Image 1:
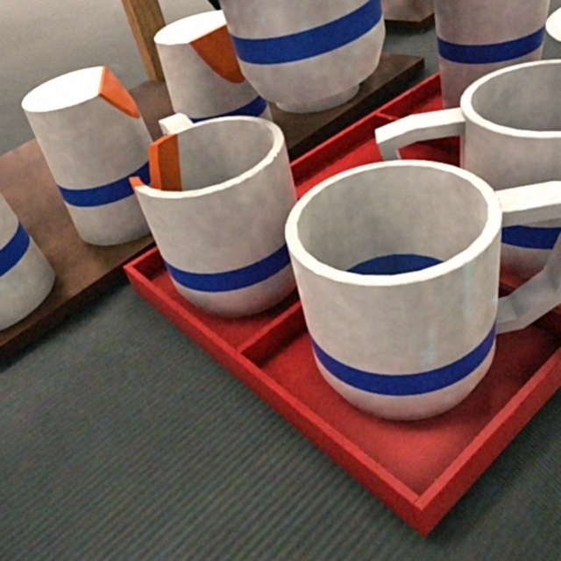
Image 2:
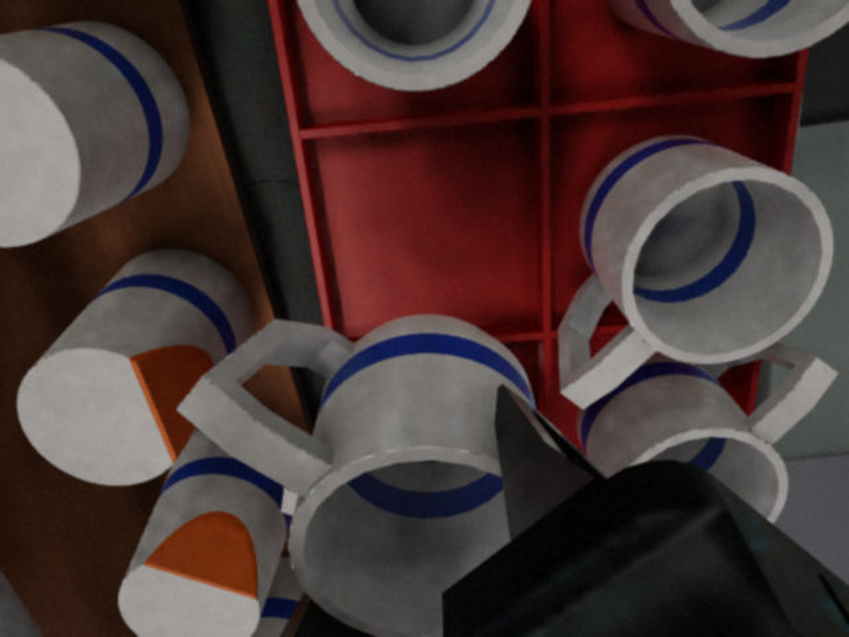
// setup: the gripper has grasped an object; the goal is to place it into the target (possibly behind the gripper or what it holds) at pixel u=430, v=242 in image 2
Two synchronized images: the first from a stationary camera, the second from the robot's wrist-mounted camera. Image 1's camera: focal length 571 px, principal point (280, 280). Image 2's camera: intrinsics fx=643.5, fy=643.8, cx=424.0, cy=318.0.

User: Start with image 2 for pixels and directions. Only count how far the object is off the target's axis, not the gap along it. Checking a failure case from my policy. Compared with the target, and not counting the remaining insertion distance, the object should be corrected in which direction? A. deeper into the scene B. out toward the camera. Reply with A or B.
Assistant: B
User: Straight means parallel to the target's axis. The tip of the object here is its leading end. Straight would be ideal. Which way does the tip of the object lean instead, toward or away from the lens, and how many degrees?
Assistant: Toward the lens, 4°
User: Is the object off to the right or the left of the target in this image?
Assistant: The left
